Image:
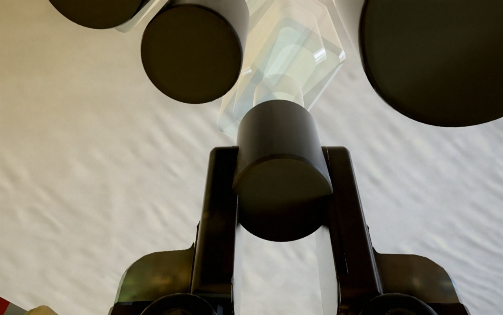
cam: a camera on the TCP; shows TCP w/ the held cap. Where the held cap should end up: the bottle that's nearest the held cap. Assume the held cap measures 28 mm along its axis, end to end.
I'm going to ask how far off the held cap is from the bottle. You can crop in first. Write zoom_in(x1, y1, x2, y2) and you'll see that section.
zoom_in(170, 20, 370, 220)
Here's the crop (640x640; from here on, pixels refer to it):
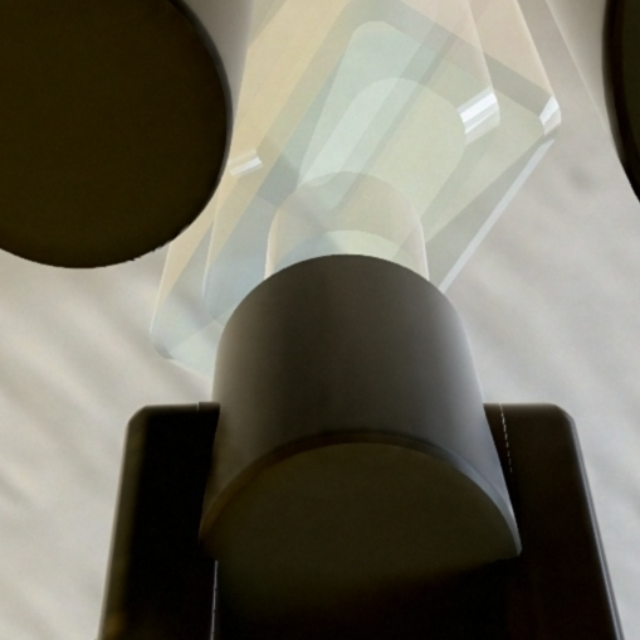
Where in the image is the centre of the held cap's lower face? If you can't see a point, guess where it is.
(343, 375)
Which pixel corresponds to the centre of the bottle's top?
(346, 309)
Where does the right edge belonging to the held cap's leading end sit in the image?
(473, 372)
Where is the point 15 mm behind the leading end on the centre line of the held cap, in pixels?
(350, 476)
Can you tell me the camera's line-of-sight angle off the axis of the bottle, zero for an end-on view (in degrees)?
26
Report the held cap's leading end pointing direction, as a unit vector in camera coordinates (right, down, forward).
[0.02, -0.48, 0.88]
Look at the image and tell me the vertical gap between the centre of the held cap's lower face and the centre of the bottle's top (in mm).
1.4
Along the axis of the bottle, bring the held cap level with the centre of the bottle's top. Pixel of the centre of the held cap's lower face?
(343, 366)
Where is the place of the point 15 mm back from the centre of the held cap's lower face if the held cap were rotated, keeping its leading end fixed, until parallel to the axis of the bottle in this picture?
(344, 485)
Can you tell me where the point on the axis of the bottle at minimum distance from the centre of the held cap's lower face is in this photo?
(346, 317)
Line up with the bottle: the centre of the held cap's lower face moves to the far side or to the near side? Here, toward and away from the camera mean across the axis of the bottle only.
near side
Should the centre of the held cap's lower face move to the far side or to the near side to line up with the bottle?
near side
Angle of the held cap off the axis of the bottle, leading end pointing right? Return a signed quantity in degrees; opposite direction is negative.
-2
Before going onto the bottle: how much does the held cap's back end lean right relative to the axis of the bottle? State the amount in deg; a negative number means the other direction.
+2
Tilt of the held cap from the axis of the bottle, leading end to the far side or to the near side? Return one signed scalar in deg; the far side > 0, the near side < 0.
+2
